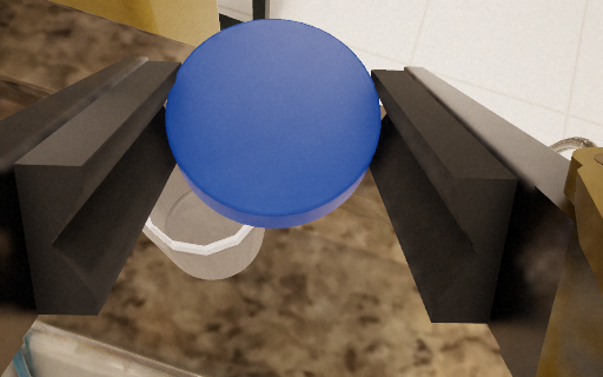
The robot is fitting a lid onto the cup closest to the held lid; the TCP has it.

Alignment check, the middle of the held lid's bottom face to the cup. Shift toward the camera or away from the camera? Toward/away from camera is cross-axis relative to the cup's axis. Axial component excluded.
Away

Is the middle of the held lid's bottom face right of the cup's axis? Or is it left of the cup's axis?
Right

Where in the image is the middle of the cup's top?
(201, 187)

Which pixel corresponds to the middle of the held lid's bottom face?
(274, 130)

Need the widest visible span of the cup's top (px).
129 px

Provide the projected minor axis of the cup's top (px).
118 px

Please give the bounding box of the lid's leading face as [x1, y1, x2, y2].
[172, 42, 373, 227]

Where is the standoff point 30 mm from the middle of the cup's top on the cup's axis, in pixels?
(189, 149)

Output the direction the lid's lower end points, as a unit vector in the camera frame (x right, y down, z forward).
[-0.05, 0.30, 0.95]

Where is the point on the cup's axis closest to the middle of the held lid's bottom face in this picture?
(179, 116)

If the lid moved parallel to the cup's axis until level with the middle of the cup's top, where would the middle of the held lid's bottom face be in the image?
(270, 197)

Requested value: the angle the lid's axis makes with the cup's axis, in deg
2°
